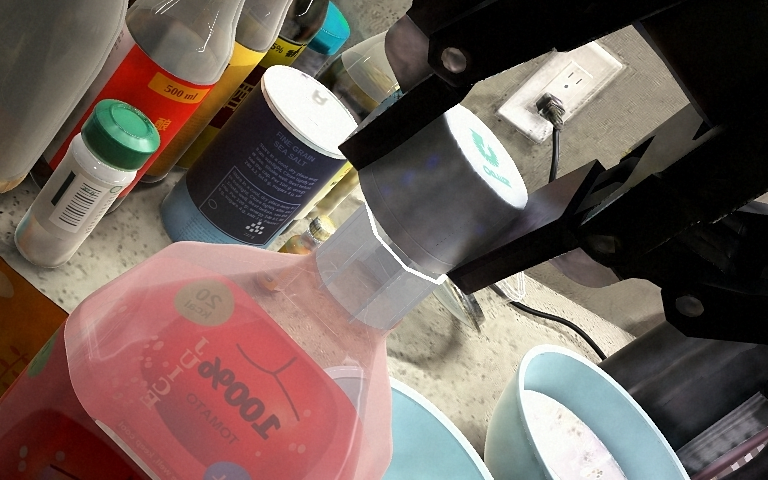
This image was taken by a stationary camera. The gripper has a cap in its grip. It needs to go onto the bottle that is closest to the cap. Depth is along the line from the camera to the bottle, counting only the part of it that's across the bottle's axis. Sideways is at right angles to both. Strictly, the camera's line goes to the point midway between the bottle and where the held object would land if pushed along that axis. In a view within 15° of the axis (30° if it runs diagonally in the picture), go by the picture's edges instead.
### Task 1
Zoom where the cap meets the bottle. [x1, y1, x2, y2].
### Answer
[290, 90, 550, 350]
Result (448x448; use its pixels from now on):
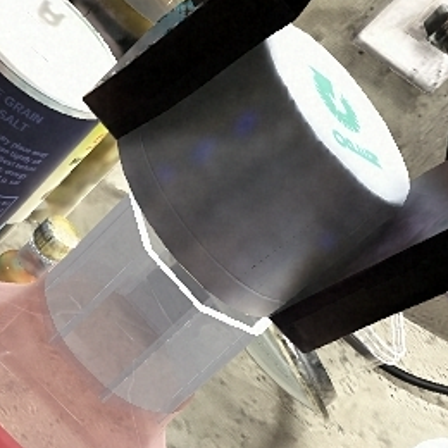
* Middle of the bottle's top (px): (207, 254)
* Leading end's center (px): (202, 213)
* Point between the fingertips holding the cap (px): (223, 191)
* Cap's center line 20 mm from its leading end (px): (319, 125)
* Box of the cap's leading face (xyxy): [115, 111, 283, 317]
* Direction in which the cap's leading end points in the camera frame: [-0.73, 0.54, 0.42]
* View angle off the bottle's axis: 65°
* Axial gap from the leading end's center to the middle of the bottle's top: 4.7 mm
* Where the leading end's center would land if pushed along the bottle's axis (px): (179, 235)
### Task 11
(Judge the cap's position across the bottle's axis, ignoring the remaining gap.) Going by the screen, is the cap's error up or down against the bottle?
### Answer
The error is up on the screen.
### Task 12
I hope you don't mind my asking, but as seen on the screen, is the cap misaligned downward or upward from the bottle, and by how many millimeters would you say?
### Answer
Upward, 4.4 mm
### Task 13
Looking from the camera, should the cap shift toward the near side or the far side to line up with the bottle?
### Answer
Far side
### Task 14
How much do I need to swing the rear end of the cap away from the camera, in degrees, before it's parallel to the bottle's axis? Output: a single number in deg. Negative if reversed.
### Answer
-2
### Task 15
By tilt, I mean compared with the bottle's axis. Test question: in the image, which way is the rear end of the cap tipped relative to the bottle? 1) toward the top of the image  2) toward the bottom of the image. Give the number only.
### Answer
2
